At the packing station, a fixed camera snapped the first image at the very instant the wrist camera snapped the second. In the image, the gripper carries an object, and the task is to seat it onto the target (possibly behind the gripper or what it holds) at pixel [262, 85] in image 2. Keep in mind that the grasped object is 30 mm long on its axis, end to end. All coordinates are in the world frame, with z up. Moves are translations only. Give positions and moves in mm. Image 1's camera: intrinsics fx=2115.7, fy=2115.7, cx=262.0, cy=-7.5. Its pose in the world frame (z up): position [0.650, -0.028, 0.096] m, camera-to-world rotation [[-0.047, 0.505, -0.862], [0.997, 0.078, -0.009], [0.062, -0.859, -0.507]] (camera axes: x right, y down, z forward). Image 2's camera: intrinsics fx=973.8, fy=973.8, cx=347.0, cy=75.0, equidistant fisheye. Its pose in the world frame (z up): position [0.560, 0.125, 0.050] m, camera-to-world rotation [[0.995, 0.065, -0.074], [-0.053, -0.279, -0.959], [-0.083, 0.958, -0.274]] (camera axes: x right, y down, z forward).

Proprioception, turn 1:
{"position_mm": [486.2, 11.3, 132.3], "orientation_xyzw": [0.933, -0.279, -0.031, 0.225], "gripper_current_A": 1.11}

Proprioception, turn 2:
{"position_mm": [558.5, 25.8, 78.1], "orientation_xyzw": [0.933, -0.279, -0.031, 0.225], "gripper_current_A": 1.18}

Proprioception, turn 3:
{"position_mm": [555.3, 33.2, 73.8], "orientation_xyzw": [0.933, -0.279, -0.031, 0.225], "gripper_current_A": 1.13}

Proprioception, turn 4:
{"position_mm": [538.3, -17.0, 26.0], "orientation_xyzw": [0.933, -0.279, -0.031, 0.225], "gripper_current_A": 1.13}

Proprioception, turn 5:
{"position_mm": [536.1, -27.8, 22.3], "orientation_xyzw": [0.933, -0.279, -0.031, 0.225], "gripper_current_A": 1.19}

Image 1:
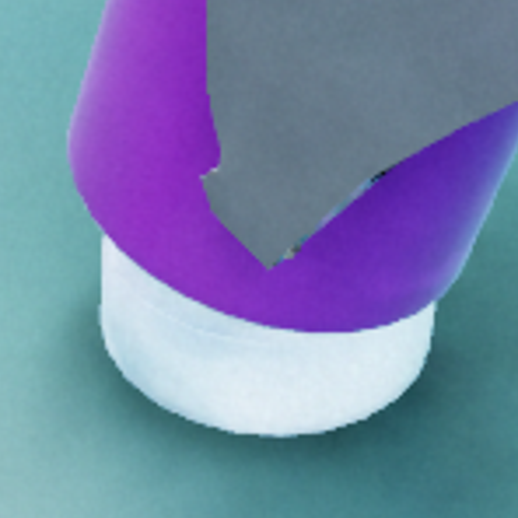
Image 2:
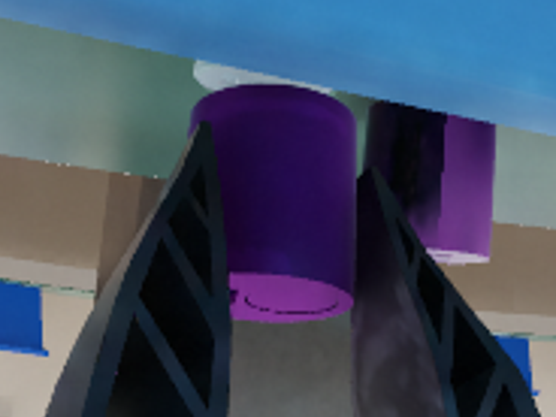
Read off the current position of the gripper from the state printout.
[536.1, -27.8, 22.3]
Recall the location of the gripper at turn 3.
[555.3, 33.2, 73.8]
